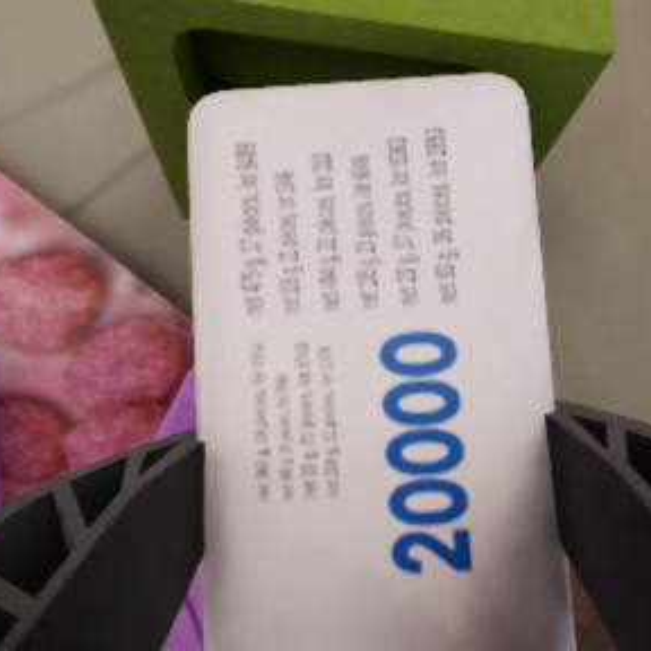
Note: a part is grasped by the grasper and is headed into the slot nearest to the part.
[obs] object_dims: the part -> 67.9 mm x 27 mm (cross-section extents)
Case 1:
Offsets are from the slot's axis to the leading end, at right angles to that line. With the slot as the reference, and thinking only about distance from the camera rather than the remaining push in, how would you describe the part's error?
Closer to the camera than the target
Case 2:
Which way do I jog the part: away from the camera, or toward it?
away
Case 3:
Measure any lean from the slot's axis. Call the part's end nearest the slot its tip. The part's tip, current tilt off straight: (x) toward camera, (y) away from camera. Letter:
x
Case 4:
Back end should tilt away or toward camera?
toward
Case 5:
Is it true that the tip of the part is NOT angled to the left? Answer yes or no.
no
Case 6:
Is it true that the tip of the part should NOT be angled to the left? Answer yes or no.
yes
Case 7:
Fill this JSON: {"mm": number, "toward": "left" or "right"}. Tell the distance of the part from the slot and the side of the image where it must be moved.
{"mm": 5.0, "toward": "left"}
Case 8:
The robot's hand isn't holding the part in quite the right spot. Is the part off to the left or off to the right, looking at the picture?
It's off to the right.
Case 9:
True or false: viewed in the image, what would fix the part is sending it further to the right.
False
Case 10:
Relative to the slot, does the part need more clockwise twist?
Yes.
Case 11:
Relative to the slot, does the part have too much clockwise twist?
No.
